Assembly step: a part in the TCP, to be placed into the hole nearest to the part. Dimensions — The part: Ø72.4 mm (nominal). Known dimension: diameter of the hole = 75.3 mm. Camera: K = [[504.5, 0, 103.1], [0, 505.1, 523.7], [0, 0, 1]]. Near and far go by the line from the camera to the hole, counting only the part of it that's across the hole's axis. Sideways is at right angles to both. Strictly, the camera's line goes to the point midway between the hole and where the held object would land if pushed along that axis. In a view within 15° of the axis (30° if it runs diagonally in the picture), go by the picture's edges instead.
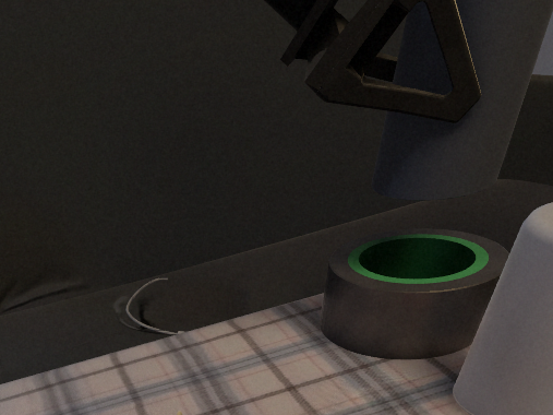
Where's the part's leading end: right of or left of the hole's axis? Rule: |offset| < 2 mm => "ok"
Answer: Left

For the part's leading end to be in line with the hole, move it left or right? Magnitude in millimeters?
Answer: Right, 2.5 mm

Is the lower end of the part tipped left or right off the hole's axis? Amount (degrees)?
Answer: 0°

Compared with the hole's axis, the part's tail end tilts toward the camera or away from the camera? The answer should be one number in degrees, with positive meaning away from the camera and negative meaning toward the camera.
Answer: -1

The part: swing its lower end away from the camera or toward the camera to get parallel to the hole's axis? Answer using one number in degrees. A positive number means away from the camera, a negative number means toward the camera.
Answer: -1

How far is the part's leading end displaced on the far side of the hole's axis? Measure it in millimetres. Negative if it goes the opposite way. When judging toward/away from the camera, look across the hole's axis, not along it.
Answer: -2.4

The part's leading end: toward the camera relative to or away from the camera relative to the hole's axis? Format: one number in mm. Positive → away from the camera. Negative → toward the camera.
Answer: -2.4
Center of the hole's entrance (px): [415, 257]
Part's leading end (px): [431, 181]
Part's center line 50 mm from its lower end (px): [457, 83]
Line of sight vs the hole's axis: 69°
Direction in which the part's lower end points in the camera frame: [0.16, 0.67, 0.73]
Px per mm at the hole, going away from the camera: 0.6
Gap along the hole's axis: 48.4 mm
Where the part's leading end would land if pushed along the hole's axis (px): [410, 258]
